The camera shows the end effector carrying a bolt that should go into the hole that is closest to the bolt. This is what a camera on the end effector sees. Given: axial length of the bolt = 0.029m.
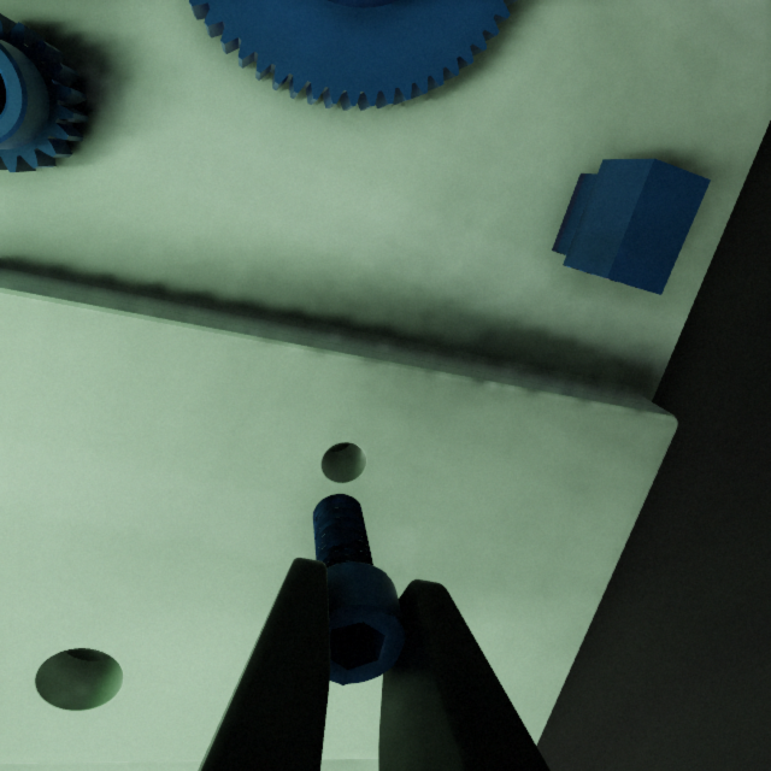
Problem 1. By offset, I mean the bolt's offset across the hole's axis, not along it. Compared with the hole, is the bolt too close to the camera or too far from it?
Too close
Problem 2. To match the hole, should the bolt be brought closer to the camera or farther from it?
Farther
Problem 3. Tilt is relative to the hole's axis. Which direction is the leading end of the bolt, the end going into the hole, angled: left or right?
right
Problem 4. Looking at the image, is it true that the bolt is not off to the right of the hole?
Yes
